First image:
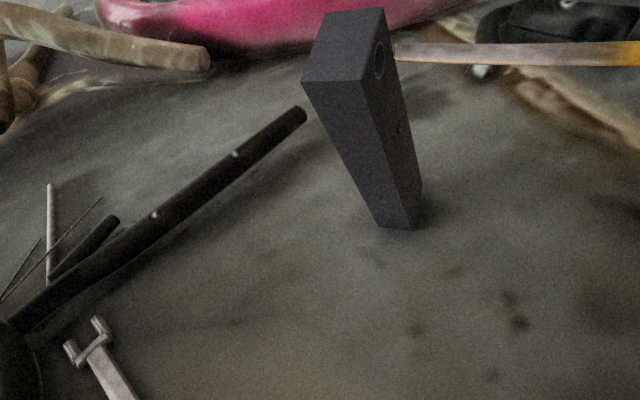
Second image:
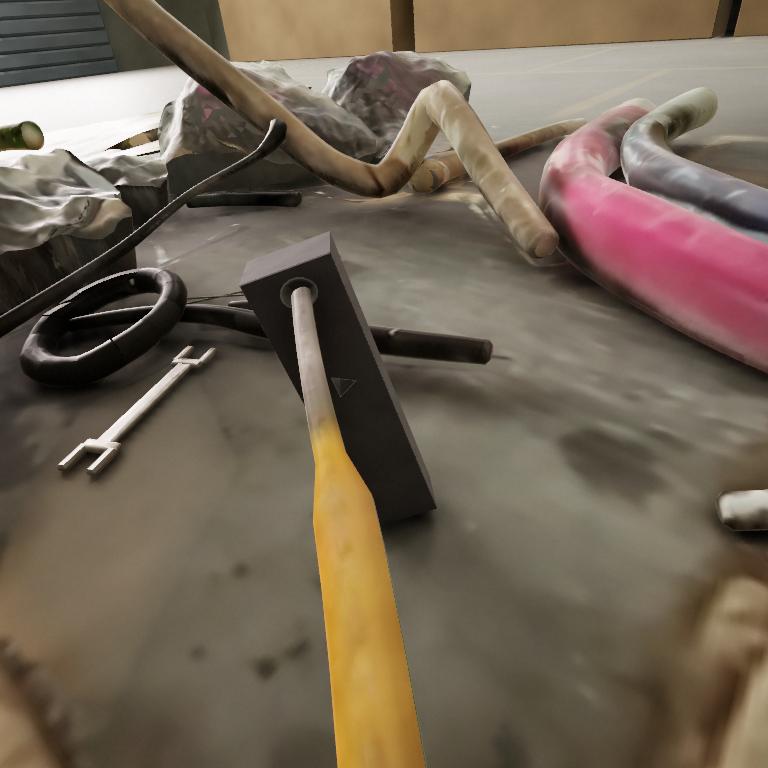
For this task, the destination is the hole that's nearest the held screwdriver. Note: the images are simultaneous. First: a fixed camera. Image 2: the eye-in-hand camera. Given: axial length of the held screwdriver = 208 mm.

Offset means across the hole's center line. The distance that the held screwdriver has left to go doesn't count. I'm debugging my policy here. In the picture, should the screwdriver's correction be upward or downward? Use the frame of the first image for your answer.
Downward
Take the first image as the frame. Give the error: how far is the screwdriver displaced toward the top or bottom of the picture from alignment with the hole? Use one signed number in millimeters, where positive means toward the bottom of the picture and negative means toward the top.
-2.0 mm
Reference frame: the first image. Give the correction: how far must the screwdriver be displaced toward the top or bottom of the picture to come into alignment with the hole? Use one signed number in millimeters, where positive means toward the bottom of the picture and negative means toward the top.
+2.0 mm
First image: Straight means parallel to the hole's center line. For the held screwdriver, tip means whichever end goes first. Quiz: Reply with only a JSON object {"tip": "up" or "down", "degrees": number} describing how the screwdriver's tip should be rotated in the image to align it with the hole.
{"tip": "down", "degrees": 5}
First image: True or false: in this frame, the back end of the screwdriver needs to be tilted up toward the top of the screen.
True
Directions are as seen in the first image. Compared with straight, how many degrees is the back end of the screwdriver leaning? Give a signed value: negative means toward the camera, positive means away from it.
+10°
